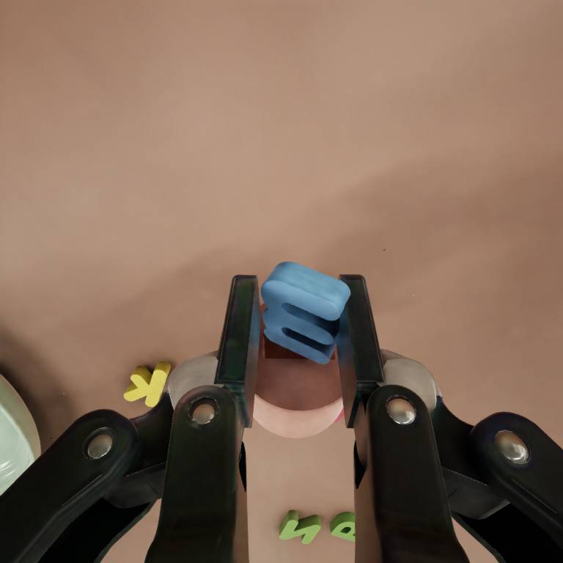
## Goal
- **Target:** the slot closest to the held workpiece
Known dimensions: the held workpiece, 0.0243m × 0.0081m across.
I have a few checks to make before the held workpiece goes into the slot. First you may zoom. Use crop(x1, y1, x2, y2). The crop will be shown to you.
crop(210, 250, 350, 390)
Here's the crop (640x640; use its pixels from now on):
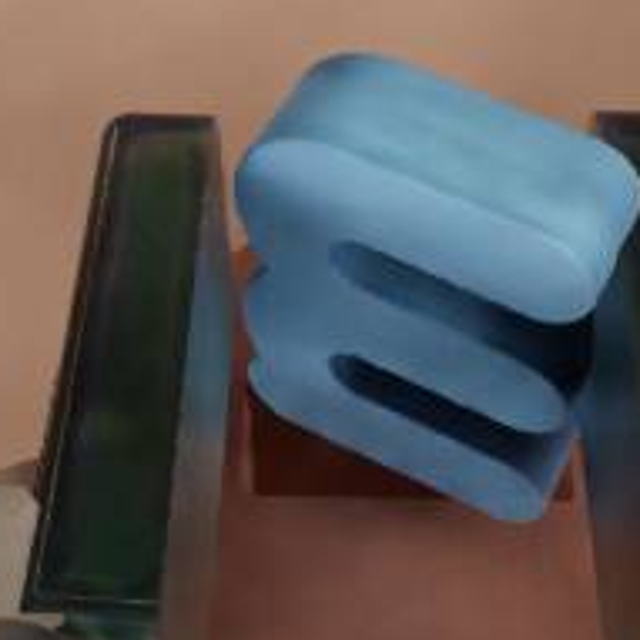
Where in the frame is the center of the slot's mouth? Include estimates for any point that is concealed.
(405, 440)
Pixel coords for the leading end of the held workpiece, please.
(408, 425)
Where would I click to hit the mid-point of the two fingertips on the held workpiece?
(419, 226)
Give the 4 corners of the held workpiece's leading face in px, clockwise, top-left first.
(309, 328), (559, 444), (516, 532), (259, 407)
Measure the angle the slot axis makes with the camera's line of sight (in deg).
26
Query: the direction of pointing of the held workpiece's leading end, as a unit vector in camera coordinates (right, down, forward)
[-0.01, 0.61, 0.79]
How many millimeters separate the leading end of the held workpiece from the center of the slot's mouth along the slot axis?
4 mm
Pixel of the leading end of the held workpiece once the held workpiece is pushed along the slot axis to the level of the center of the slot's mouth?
(405, 447)
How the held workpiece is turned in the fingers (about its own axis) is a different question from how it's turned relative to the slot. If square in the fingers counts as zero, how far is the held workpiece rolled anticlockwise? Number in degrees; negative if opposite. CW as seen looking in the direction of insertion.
-27
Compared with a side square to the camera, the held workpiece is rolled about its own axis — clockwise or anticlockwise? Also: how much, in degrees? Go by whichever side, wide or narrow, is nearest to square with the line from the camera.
20 degrees clockwise
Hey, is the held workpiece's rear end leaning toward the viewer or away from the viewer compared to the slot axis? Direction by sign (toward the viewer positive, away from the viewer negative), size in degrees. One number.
-1
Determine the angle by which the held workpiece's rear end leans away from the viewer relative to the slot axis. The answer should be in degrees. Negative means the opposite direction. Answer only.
+1
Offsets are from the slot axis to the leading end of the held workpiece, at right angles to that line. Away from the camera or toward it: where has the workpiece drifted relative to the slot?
Toward it
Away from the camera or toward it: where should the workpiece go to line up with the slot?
Away from it
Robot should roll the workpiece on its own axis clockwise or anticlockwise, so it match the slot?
anticlockwise
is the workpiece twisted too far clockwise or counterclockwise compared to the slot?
clockwise
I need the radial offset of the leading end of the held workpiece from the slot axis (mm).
1
